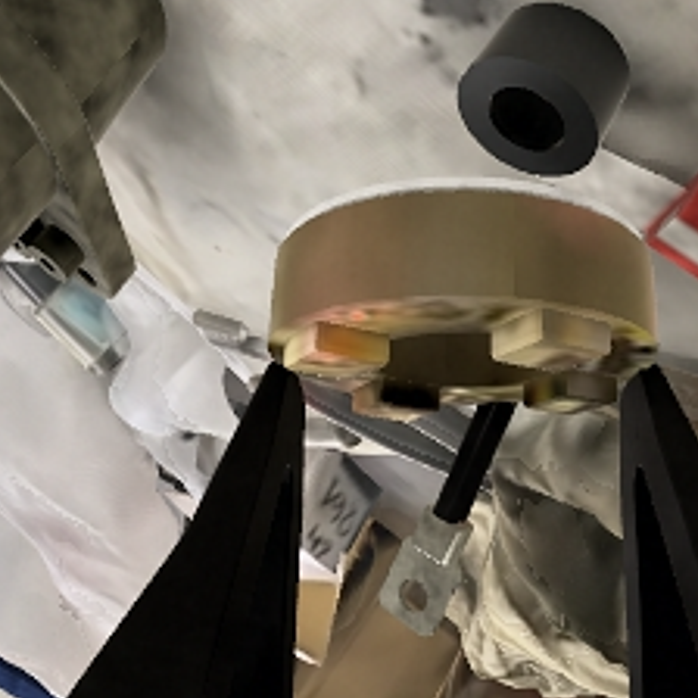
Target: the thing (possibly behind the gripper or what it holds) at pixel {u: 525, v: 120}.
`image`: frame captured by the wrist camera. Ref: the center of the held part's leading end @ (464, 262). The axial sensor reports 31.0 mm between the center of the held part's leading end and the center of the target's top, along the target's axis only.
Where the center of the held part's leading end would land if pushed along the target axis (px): (545, 126)
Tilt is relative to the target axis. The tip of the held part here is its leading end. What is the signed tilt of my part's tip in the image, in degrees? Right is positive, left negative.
-28.1°
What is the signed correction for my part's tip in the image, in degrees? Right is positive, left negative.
28.1°
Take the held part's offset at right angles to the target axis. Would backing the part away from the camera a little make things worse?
No
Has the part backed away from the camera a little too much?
No
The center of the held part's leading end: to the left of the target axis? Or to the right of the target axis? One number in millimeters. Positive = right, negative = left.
3.4
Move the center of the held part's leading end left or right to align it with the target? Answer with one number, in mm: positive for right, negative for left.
-3.4
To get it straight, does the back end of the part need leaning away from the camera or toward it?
Toward the camera
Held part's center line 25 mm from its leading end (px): (462, 433)
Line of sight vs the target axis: 47.7°
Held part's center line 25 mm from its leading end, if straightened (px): (379, 402)
